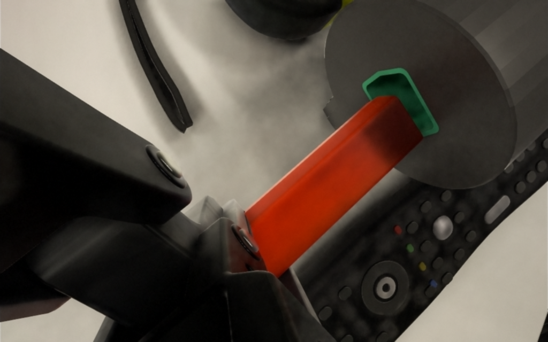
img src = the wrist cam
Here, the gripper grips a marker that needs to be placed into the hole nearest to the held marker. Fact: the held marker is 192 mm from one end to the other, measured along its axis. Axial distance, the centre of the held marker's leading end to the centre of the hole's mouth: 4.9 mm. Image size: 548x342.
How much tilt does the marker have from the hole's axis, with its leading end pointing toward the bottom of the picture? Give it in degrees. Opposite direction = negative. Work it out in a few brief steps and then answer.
Leading end at [393, 120]
50 mm back along its center line: [285, 219]
If it were straight, that would be at [280, 213]
The difference has a component of 7.3 px toward the bottom of the picture
At about 3.28 px/mm, that's 7.3 / 3.28 = 2.2 mm
Its back end leans asin(2.2 / 50) = 3° that way, so its leading end points toward the top of the picture
=> -3
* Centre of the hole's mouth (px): [397, 106]
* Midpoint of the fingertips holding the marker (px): [237, 251]
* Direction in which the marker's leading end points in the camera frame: [0.74, -0.64, 0.19]
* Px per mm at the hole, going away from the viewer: 1.8
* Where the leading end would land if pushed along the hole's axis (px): [403, 111]
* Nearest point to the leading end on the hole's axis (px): [387, 114]
